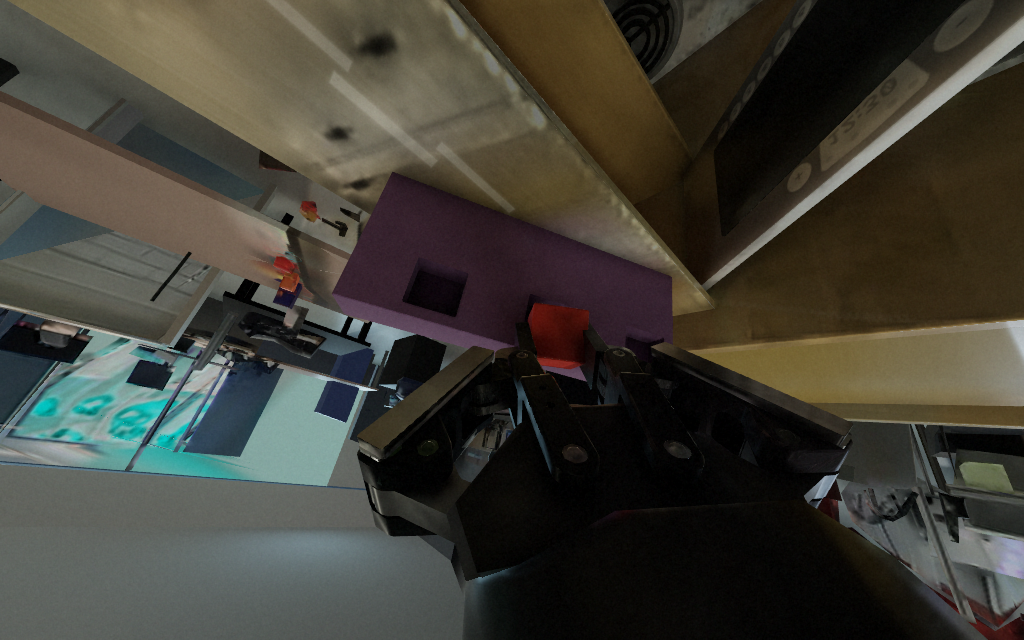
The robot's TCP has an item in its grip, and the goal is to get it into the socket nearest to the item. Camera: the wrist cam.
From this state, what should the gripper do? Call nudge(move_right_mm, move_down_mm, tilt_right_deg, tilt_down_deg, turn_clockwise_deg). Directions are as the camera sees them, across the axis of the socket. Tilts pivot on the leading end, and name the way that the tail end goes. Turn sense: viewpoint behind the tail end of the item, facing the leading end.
nudge(2.9, -16.2, 13, -5, 5)

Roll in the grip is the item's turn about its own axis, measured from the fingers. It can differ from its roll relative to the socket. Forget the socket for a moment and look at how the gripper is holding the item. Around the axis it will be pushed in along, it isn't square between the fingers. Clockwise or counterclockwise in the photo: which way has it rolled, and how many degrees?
clockwise, 9 degrees
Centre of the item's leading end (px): x=549, y=342
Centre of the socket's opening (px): x=548, y=321
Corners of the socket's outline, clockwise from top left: x=529, y=293, x=573, y=307, x=567, y=350, x=521, y=336
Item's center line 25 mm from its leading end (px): x=558, y=334
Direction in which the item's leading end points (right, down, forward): [-0.06, 0.26, 0.96]
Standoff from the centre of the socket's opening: 7 mm
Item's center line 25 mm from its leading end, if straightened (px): x=567, y=330
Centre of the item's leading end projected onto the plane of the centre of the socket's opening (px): x=545, y=345
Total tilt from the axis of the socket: 14 degrees
